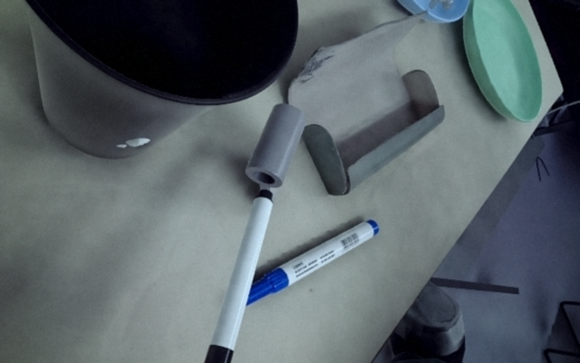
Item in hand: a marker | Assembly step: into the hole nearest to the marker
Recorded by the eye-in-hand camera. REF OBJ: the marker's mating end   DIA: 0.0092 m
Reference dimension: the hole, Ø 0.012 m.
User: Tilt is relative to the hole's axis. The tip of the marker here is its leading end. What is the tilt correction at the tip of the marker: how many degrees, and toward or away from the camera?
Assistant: 10° toward the camera
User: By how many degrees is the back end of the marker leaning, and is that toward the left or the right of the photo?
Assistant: 5°, toward the right.
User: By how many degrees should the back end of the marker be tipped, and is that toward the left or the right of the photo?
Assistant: 5°, toward the left.
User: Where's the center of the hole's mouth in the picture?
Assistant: [263, 177]
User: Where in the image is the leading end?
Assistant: [266, 193]
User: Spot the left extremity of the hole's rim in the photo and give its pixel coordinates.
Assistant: [252, 173]
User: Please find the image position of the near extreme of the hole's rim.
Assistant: [265, 173]
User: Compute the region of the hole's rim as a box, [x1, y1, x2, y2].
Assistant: [252, 171, 275, 184]
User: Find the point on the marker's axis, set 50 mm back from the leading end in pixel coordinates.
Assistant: [237, 292]
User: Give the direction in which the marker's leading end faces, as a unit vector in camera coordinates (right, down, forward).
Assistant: [0.20, -0.80, 0.56]
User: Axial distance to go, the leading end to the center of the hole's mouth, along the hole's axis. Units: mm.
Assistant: 7.5 mm
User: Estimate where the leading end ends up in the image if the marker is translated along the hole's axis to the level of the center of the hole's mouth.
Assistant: [271, 180]
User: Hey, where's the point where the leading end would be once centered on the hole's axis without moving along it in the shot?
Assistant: [258, 190]
